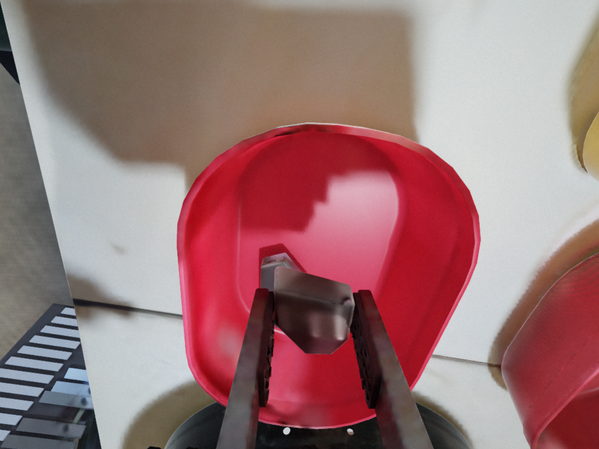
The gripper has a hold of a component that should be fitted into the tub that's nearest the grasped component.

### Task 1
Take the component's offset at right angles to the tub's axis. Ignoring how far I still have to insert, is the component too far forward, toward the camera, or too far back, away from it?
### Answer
It's too far forward.
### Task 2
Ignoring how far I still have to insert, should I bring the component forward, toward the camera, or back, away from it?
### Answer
I should bring it back.
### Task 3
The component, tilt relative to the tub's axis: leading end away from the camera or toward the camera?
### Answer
Toward
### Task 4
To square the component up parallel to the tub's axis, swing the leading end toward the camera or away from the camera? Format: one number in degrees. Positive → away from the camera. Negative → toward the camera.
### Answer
10.1
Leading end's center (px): (312, 303)
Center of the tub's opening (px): (313, 322)
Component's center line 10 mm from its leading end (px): (312, 322)
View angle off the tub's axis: 46.2 degrees
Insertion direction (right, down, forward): [0.03, -0.48, 0.88]
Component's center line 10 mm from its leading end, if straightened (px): (312, 320)
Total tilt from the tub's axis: 10.1 degrees
